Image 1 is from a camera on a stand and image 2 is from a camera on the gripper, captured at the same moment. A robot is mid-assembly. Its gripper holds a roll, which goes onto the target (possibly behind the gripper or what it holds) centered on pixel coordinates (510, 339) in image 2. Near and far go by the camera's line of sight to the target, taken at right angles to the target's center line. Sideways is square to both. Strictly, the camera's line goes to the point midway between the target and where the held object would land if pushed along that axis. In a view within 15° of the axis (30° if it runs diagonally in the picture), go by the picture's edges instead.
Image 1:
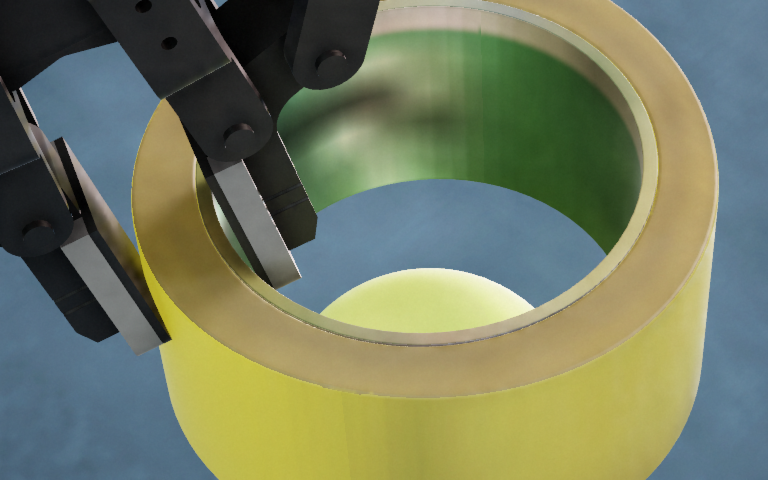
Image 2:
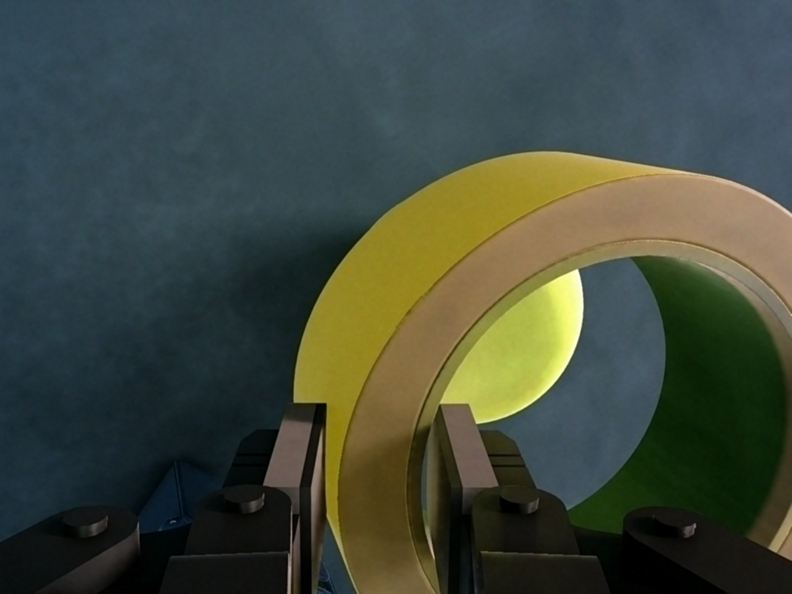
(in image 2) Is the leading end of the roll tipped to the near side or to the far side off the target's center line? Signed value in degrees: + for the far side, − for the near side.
3
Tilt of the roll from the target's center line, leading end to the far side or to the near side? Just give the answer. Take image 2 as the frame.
far side
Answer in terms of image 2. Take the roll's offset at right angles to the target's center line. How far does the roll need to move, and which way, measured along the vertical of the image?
5.6 mm toward the top
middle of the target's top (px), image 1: (432, 333)
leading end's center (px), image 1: (434, 327)
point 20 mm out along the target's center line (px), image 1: (434, 270)
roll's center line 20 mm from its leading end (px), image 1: (430, 262)
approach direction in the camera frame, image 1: [0.00, 0.63, 0.78]
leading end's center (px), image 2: (519, 376)
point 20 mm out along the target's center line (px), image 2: (548, 366)
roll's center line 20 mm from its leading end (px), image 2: (556, 406)
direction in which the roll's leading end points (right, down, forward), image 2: [-0.25, -0.23, 0.94]
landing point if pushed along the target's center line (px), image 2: (501, 362)
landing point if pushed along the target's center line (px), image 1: (433, 357)
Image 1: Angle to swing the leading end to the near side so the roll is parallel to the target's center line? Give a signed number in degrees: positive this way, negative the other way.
0
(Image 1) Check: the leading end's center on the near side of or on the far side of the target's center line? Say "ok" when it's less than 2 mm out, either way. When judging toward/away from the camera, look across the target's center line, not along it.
near side
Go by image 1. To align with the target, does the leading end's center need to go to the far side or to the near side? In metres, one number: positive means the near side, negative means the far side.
-0.0059
